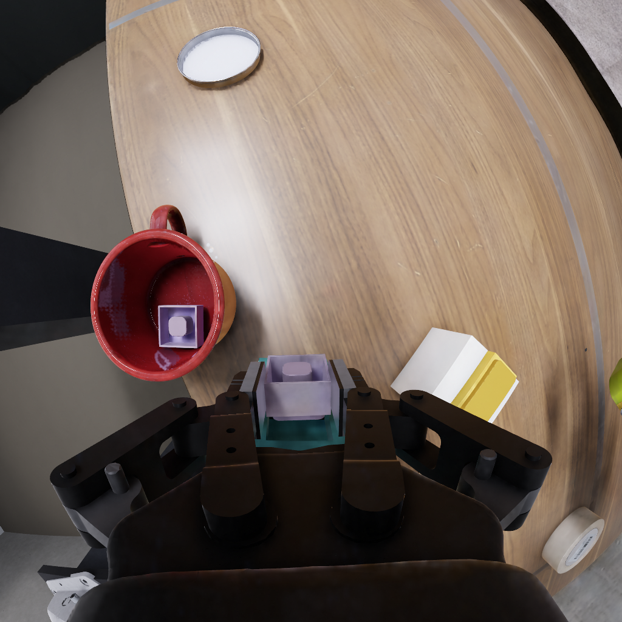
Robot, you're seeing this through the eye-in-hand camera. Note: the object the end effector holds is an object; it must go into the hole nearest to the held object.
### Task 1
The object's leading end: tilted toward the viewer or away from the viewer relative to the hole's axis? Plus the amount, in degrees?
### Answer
2 degrees toward
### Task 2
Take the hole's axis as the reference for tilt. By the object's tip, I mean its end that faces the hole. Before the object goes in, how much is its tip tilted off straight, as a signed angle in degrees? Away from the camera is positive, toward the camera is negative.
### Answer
-2°
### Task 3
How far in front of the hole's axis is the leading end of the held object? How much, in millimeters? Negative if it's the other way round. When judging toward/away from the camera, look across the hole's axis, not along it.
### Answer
+2.7
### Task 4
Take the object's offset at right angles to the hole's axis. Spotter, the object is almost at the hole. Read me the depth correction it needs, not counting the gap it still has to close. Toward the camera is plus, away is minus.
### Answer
-2.7 mm
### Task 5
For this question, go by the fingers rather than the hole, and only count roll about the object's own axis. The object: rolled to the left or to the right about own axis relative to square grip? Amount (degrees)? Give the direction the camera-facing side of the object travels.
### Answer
0 degrees
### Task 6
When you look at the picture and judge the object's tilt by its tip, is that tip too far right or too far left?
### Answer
The tip is too far right.
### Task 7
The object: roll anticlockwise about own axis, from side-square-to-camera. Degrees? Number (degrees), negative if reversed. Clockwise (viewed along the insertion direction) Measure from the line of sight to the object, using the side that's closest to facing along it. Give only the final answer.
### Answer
0
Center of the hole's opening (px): (298, 419)
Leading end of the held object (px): (298, 406)
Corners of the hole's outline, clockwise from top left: (268, 401), (326, 402), (333, 440), (265, 440)
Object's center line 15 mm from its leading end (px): (297, 382)
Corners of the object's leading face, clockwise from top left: (275, 394), (320, 392), (325, 419), (272, 421)
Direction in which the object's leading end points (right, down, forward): [0.01, 0.96, 0.29]
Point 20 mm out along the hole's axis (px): (299, 391)
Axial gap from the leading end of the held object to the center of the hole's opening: 11.9 mm
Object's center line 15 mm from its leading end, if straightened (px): (299, 383)
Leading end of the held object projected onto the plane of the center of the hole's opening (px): (297, 422)
